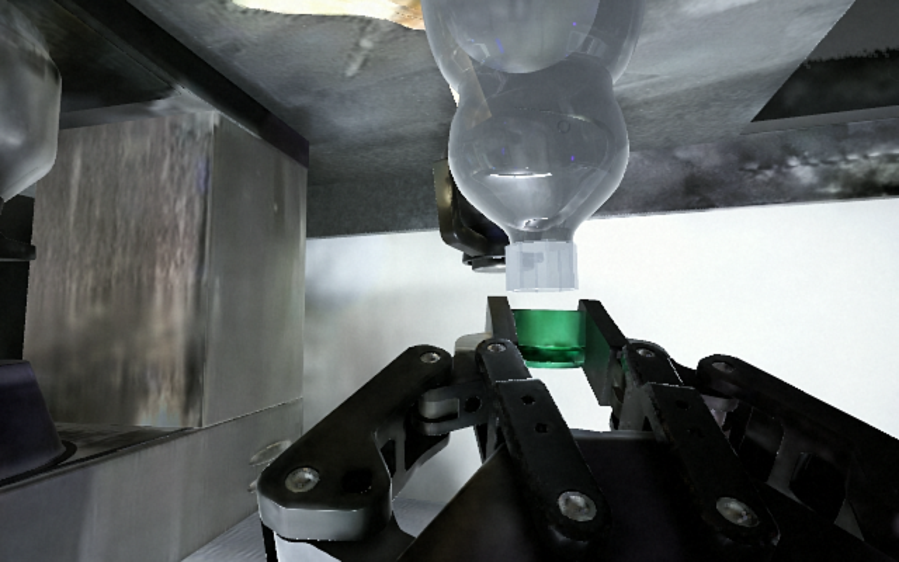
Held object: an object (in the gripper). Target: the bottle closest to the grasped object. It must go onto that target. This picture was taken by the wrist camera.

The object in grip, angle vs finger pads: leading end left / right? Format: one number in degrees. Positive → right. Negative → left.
0
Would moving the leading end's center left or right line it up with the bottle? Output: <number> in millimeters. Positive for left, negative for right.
0.1
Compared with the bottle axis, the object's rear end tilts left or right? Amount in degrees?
2 degrees left
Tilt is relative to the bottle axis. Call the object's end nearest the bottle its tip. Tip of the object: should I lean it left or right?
Left.
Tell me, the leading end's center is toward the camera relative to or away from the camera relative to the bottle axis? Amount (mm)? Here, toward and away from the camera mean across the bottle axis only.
Can't tell exactly from this view: probably between 13.0 mm toward and 17.0 mm away. A closer look or another angle would help.
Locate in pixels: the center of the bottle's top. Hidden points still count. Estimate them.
(542, 290)
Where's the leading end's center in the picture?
(543, 309)
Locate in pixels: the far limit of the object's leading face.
(543, 310)
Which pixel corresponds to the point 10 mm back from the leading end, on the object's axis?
(542, 337)
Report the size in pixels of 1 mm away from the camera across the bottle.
0.2
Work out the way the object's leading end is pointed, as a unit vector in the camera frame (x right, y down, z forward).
[0.02, -1.00, 0.08]
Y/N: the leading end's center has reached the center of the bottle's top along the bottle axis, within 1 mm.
No
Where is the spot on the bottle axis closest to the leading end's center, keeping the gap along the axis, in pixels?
(542, 309)
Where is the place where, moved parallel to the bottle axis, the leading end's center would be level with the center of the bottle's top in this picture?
(542, 292)
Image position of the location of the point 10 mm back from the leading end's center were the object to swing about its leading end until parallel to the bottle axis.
(544, 337)
